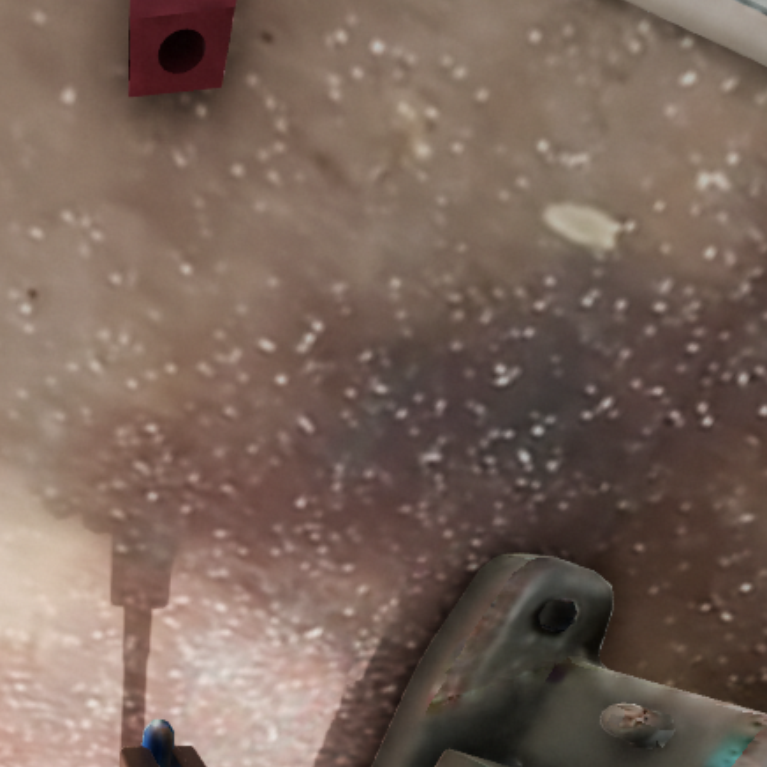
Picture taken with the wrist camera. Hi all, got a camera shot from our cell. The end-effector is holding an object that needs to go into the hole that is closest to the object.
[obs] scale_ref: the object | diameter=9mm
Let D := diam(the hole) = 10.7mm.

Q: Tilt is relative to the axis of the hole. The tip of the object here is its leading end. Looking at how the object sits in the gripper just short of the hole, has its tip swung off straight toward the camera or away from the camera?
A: Its tip has swung 25° toward the camera.

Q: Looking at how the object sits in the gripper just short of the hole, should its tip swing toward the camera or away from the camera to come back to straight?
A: Its tip should swing 25° away from the camera.

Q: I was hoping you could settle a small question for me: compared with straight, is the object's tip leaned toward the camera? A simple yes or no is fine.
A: Yes
